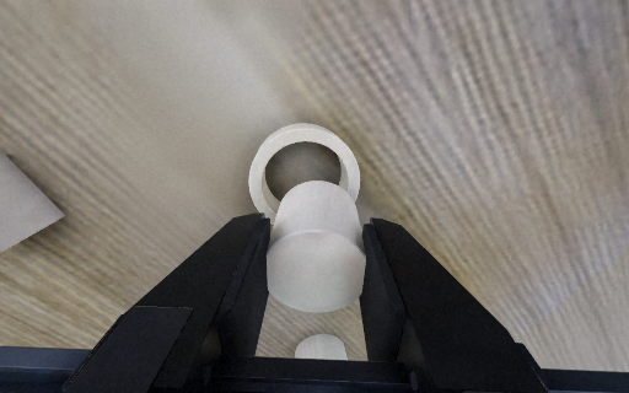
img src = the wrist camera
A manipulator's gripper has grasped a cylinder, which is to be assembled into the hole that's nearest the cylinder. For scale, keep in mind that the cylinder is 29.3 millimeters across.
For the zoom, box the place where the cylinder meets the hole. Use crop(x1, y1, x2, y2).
crop(180, 70, 420, 310)
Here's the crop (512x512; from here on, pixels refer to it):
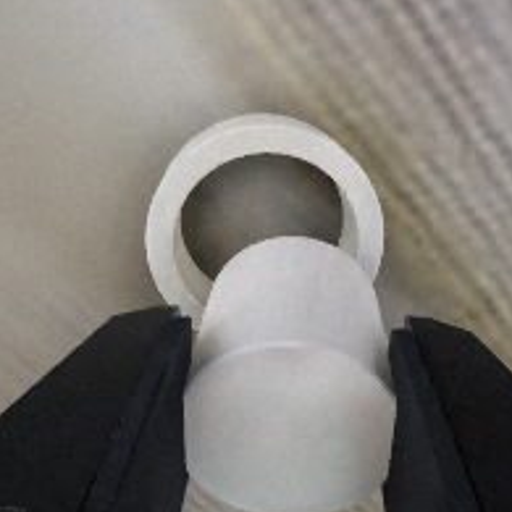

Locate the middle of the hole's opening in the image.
(267, 247)

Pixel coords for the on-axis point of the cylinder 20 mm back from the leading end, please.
(289, 385)

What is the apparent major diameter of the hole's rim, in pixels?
188

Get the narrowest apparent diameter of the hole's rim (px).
176

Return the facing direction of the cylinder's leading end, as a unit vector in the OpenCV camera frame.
[0.03, -0.45, 0.89]

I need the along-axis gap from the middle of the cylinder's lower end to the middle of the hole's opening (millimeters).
4.8

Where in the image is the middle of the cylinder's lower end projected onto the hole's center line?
(269, 256)

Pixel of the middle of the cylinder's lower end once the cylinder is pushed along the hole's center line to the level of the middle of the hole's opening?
(290, 301)

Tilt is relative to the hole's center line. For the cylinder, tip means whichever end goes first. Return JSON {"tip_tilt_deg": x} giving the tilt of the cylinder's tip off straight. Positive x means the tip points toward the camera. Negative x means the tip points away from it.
{"tip_tilt_deg": 3}

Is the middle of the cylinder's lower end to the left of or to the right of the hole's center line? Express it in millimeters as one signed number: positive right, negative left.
1.8

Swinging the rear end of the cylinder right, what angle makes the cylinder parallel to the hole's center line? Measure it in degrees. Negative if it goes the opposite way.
8

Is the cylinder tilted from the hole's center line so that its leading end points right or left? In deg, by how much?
8° right

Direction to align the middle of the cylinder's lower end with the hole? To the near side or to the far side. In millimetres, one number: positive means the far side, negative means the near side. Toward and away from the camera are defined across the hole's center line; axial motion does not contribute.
-11.2

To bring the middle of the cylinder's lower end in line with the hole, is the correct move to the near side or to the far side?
Near side
